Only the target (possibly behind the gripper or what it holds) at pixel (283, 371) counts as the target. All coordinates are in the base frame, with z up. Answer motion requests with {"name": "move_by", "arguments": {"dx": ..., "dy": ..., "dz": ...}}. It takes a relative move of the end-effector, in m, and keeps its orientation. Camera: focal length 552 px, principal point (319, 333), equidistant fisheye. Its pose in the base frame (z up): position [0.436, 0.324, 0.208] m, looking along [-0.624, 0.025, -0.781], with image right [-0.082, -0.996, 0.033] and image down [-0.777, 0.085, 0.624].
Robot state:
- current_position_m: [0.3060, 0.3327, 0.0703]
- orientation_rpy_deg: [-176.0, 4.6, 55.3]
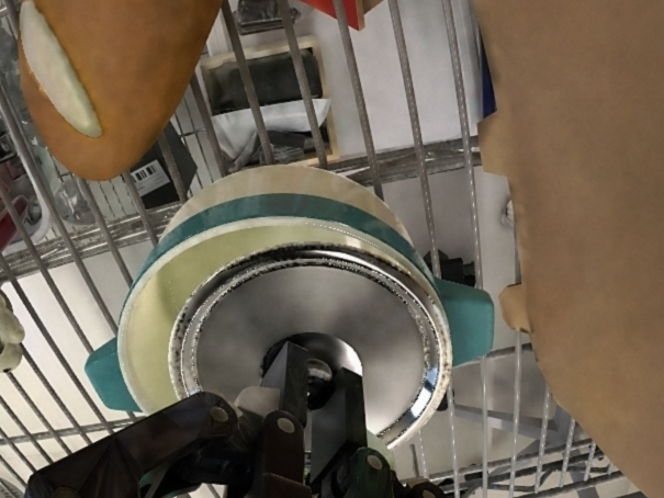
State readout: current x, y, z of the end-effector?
[0.3060, 0.3327, 0.0703]

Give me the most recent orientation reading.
[-176.0, 4.6, 55.3]
